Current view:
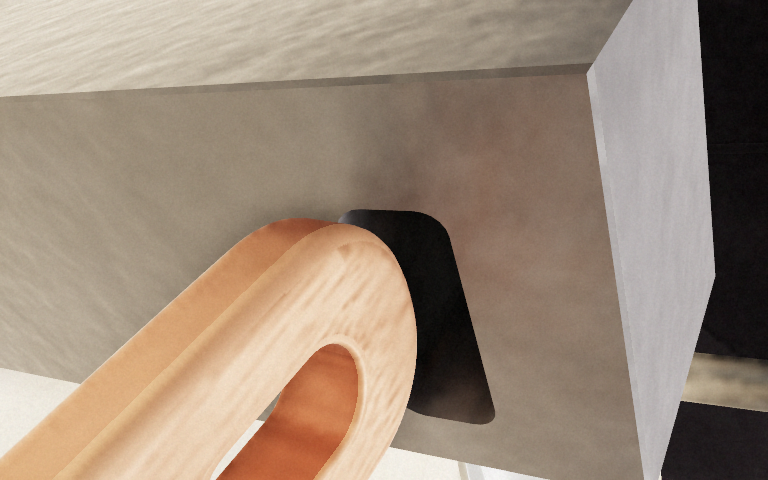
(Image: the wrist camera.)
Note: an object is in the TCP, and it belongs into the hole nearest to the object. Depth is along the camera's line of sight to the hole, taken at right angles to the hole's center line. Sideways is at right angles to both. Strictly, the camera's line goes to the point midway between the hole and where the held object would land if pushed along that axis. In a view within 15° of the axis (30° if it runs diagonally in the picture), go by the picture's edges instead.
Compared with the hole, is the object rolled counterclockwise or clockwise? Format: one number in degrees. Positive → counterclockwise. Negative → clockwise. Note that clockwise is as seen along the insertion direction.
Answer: -1
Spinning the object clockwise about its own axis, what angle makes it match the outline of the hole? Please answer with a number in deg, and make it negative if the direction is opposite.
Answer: -1
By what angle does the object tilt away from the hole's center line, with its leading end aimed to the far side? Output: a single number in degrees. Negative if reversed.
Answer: -4
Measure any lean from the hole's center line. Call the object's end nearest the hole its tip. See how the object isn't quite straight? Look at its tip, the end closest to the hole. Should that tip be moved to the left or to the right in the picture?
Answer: Left
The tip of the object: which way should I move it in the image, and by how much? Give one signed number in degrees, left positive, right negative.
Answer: 4°
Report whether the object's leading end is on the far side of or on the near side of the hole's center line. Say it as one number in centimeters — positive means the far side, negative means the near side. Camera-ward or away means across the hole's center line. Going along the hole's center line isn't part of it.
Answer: -0.5
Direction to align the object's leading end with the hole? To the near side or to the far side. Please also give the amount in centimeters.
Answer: 0.5 cm to the far side
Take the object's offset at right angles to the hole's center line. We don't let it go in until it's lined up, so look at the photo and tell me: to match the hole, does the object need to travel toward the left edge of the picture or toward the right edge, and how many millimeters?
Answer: Toward the right edge, 6 mm
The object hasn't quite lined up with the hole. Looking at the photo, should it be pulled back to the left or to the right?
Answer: It should be pulled back to the right.
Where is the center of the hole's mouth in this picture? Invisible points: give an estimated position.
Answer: (417, 323)
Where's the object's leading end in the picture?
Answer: (378, 279)
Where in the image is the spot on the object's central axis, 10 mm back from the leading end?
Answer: (319, 347)
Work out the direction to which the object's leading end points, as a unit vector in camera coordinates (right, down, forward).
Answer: [0.52, -0.57, 0.64]
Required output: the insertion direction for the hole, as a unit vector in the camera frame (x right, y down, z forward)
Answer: [0.44, -0.57, 0.69]
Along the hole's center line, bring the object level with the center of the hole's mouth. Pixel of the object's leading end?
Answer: (388, 266)
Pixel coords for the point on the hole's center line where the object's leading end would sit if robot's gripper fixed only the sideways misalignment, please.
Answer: (408, 337)
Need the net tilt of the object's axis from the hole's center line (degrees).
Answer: 5
